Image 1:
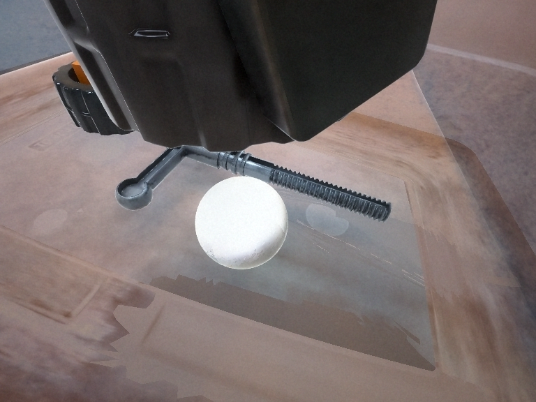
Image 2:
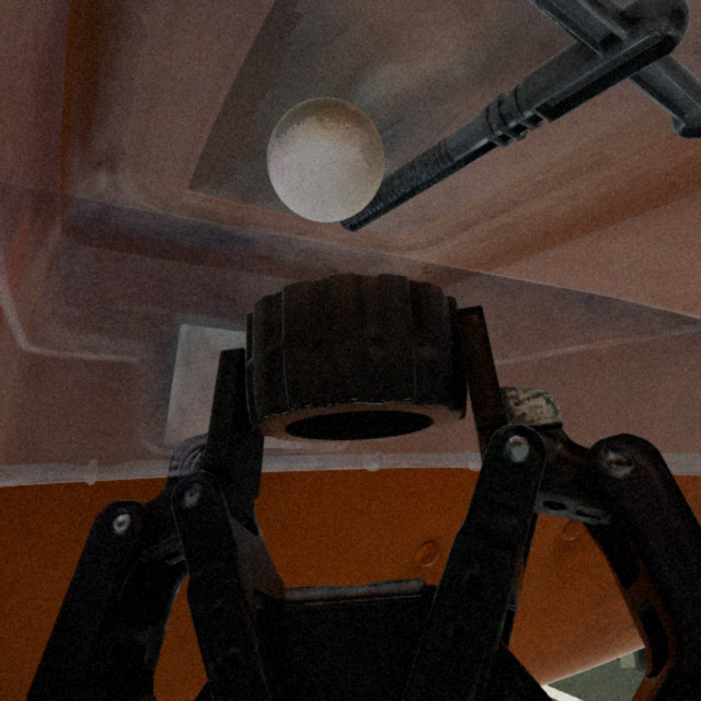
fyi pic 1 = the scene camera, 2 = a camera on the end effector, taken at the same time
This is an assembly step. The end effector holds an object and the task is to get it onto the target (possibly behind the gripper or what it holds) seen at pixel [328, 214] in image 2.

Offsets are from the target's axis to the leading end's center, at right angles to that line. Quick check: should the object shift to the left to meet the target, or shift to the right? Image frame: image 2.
It should shift to the left.
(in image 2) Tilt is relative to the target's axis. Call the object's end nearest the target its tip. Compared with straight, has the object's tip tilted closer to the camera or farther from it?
Farther from the camera.
